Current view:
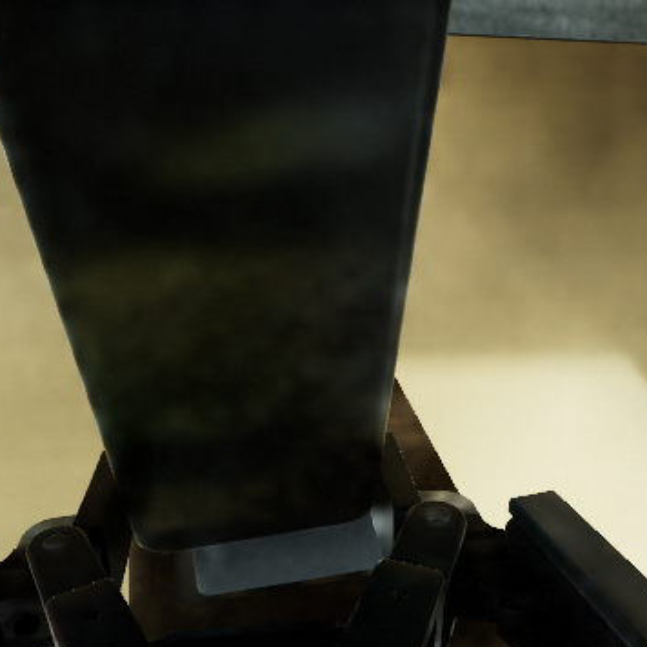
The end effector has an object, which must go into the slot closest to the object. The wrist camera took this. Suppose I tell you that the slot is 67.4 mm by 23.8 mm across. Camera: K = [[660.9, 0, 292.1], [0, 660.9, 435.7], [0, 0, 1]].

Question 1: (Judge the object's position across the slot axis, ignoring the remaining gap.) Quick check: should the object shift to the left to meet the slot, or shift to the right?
It should shift to the right.
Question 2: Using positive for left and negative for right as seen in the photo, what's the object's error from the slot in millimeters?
+16.8 mm
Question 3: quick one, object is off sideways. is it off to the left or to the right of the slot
to the left
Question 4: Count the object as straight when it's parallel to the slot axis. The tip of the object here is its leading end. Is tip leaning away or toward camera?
away
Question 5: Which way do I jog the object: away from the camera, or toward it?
toward
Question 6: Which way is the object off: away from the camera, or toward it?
away
